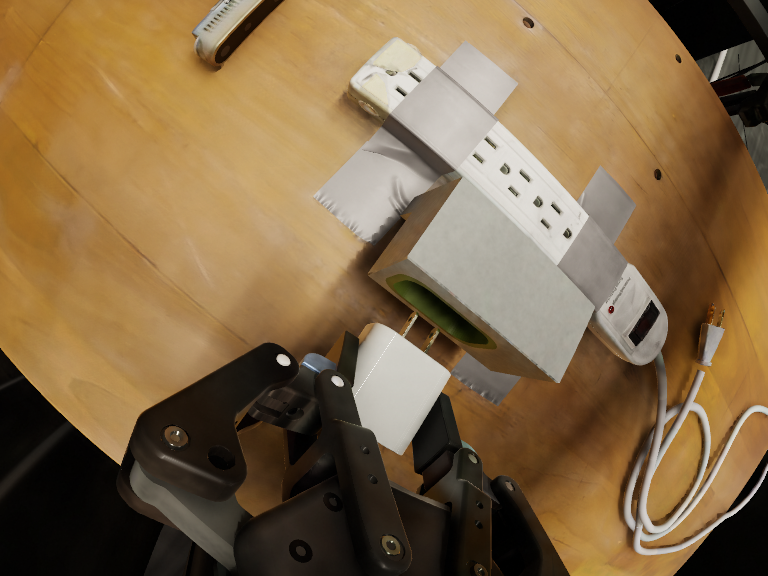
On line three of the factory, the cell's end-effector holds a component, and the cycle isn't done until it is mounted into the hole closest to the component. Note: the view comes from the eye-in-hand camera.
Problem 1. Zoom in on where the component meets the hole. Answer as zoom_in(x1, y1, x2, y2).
zoom_in(320, 260, 530, 470)
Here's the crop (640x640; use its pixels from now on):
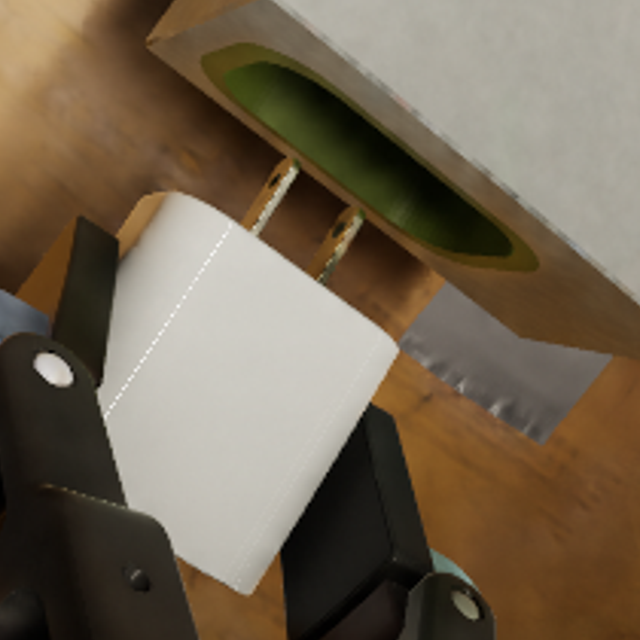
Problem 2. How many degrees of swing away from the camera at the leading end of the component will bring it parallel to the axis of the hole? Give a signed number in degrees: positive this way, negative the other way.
-4
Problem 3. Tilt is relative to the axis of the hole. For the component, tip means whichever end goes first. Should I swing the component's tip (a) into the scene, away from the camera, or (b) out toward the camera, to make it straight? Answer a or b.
b
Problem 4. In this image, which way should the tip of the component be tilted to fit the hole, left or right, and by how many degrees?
Right, 2 degrees
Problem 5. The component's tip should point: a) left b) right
b
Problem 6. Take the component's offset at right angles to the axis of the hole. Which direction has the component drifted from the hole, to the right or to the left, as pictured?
It has drifted to the left.
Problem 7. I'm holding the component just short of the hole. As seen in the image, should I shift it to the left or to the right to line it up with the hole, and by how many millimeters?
To the right, 3.5 mm
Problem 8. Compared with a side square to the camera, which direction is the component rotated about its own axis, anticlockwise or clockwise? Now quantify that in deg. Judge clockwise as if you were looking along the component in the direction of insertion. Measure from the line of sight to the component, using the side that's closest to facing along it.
Clockwise, 19 degrees
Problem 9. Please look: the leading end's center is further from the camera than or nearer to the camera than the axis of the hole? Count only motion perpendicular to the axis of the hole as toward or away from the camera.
Further
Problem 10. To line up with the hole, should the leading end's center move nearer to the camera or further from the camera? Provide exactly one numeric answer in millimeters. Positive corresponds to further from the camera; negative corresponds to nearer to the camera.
-8.7
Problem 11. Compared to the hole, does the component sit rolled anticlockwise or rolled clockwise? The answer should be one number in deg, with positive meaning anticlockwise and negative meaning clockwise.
1
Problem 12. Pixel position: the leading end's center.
(325, 184)
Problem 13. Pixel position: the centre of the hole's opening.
(366, 165)
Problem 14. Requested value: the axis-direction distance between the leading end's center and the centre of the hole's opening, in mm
3.6 mm
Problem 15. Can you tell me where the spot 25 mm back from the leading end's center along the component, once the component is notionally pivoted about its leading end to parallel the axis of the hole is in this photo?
(233, 323)
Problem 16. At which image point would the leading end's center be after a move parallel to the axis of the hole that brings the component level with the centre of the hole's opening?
(338, 165)
